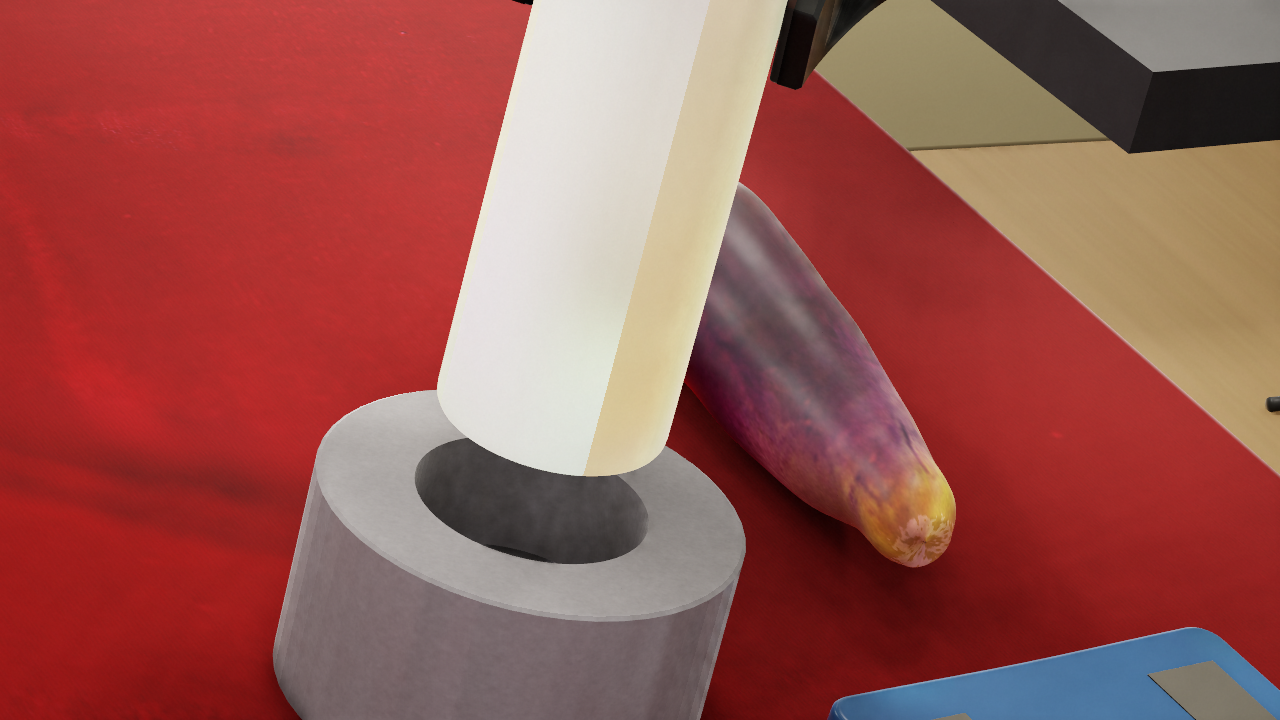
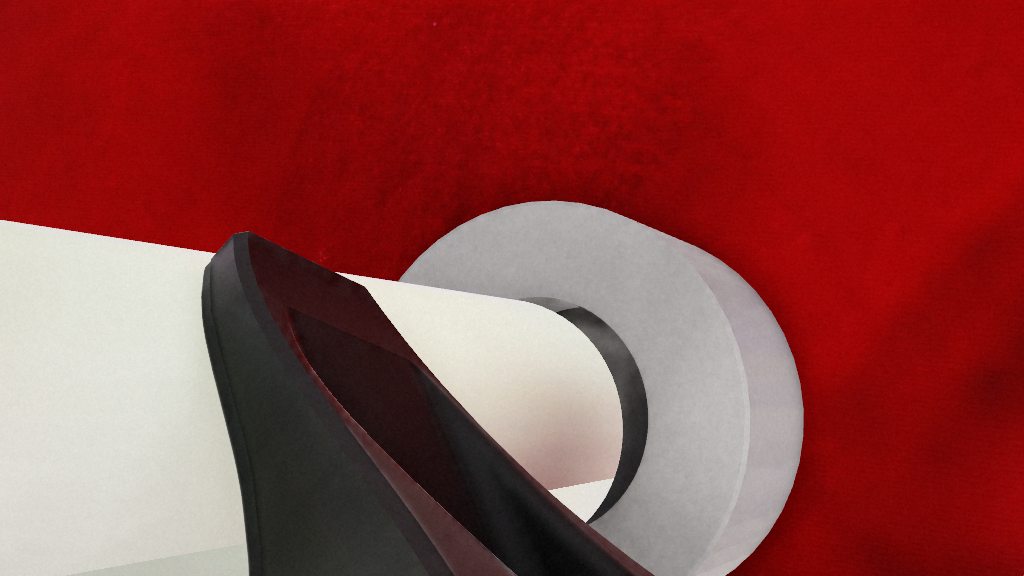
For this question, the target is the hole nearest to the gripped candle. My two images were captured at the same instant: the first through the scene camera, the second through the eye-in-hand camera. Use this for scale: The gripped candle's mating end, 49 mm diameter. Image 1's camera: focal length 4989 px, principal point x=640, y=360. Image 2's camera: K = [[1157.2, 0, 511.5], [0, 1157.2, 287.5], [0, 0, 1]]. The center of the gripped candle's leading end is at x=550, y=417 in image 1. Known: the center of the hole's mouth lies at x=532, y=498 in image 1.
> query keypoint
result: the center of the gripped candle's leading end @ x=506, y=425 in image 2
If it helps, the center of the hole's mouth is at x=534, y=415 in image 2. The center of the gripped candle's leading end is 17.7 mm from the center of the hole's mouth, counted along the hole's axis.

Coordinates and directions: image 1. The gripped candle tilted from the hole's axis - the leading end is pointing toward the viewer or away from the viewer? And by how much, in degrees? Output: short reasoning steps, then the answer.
If it were straight, the gripped candle would be seen about 62° from end-on
It's seen about 63° from end-on
Its rear end leans 63 - 62 = 1° away from the viewer, so its leading end points toward the viewer
Answer: 1° toward
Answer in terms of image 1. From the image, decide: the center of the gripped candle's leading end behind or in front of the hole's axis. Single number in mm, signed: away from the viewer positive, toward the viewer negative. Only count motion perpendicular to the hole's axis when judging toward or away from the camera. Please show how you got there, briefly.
Image 1: leading end at x=550, y=417, hole at x=532, y=498
Image 2: leading end at x=506, y=425, hole at x=534, y=415
Let g be the gap along the axis, d the offset away from image 1's camera, and s the offset to the right in image 1
s ≈ -0.4 mm
In image 1 it looks 17.0 mm out along the axis: 0.88 g + 0.48 d = 17.0
In image 2 it looks 5.3 mm out along the axis: 0.43 g - 0.64 d + 0.64 s = 5.3
Solving: g = 17.6 mm, d = 3.1 mm
Answer: 3.1
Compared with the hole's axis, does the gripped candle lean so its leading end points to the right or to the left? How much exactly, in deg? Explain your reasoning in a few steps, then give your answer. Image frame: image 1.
Leading end at x=550, y=417
50 mm back along its center line: x=606, y=203
If it were straight, that would be at x=604, y=203
The difference has a component of 2.4 px to the right
At about 4.99 px/mm, that's 2.4 / 4.99 = 0.5 mm
Its rear end leans asin(0.5 / 50) = 1° that way, so its leading end points to the left
Answer: 1° left
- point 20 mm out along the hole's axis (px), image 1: x=553, y=415
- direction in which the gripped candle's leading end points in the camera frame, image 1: [-0.23, 0.87, 0.44]
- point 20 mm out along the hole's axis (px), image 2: x=490, y=416
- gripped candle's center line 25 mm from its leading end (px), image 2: x=442, y=429
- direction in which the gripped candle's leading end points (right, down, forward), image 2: [0.44, 0.08, 0.89]
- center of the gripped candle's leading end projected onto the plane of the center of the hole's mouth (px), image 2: x=545, y=424
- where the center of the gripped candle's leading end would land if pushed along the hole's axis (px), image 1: x=532, y=491
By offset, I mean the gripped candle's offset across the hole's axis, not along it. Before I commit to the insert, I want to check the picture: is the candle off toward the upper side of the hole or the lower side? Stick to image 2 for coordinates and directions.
It's off toward the lower side in the picture.
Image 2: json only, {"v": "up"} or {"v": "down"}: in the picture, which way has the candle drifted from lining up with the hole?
{"v": "down"}
